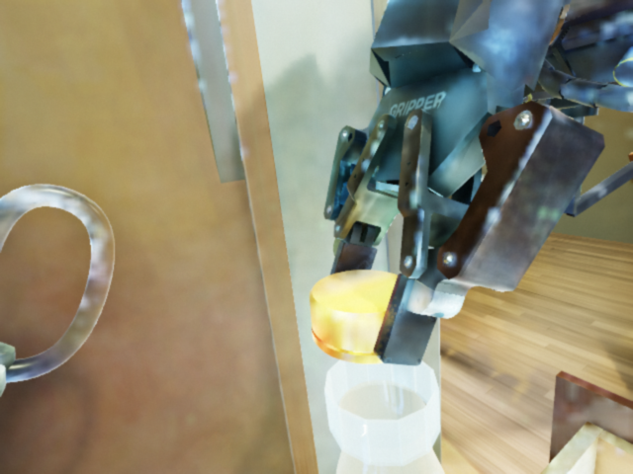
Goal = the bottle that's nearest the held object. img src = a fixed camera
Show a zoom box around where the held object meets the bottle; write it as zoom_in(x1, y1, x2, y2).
zoom_in(250, 230, 470, 450)
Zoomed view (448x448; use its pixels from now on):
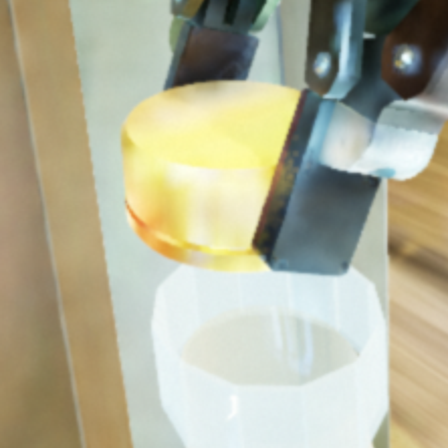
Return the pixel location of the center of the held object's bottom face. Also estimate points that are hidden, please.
(233, 208)
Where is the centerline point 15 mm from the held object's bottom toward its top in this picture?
(230, 152)
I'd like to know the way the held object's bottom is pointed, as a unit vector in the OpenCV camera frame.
[0.08, 0.96, 0.26]
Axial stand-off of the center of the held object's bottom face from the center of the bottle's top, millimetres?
6.1 mm
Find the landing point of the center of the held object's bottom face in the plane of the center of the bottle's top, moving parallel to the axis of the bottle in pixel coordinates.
(235, 229)
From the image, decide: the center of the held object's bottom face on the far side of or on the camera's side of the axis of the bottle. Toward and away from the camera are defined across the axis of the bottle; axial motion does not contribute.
Far side
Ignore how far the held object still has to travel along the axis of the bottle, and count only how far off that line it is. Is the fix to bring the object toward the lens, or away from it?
Toward the lens, 27.9 mm.
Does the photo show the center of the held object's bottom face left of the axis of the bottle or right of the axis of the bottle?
Left
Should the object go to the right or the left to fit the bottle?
It should go to the right.
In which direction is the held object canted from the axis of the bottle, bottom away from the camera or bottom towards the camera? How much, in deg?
1° towards
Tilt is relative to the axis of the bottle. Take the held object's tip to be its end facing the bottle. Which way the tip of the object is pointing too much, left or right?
It points too much to the left.
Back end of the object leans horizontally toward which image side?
Right
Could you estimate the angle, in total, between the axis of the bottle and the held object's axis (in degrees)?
2
